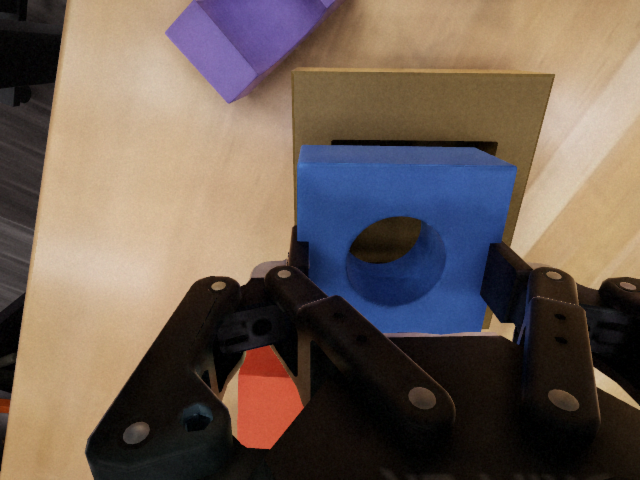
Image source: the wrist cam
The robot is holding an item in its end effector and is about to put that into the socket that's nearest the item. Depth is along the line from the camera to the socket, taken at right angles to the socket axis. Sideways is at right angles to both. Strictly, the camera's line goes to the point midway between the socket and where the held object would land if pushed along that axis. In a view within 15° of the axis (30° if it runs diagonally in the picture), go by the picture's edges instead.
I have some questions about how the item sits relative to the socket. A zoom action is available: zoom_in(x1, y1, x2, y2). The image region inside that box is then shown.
zoom_in(260, 20, 630, 390)
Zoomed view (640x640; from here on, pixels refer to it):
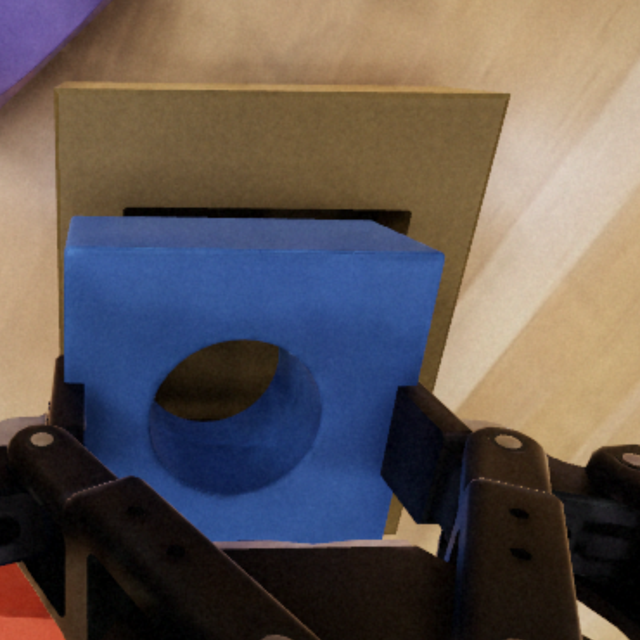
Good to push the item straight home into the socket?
No. Tilt the item's tail end 3° left, pivoting on its leading end. Move the item 12.3 mm right and 6.3 mm to the far side. Then guide it straight in.
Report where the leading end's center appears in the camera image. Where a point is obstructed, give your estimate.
[210, 359]
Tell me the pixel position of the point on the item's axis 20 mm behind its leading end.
[224, 390]
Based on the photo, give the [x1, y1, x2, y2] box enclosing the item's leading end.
[70, 214, 374, 481]
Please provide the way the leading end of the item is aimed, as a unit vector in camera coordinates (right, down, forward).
[-0.02, -0.40, 0.92]
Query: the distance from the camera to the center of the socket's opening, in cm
19.5 cm
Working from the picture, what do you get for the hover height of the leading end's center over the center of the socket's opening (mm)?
14.1
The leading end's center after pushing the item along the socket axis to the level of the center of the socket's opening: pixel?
[203, 339]
